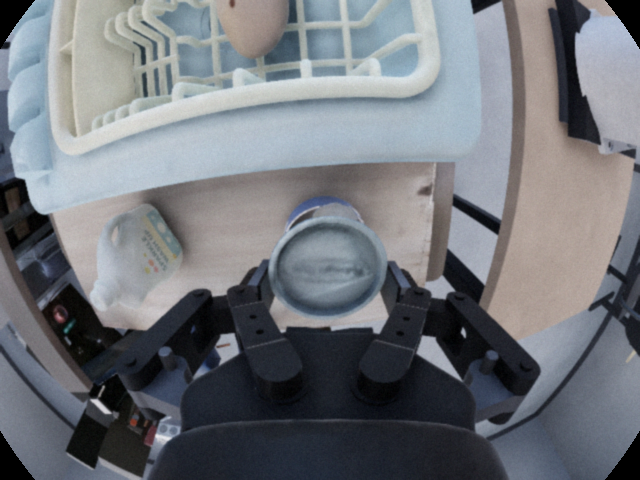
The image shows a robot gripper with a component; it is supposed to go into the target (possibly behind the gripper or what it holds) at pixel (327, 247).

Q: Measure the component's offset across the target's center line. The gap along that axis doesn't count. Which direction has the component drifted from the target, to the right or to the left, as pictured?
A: It has drifted to the left.

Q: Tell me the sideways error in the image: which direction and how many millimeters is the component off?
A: Left, 1.9 mm

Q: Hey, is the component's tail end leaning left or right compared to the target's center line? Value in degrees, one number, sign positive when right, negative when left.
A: 1

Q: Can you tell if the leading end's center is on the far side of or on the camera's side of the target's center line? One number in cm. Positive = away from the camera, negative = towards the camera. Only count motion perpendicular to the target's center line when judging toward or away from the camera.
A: -0.54

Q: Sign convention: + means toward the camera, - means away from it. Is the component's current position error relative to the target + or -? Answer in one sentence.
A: The error is +.

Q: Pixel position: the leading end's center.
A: (327, 266)

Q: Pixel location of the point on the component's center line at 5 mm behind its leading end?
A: (328, 271)

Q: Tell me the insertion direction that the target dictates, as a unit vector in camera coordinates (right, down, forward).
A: [-0.06, -0.42, 0.91]

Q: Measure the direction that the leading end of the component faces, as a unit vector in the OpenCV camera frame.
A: [-0.08, -0.40, 0.91]

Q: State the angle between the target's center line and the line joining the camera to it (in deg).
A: 27°

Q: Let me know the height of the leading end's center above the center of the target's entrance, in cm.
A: 3.43 cm

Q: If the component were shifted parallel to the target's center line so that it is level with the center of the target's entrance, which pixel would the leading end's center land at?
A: (323, 241)

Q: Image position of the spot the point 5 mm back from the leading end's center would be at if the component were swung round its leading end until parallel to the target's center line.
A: (328, 271)
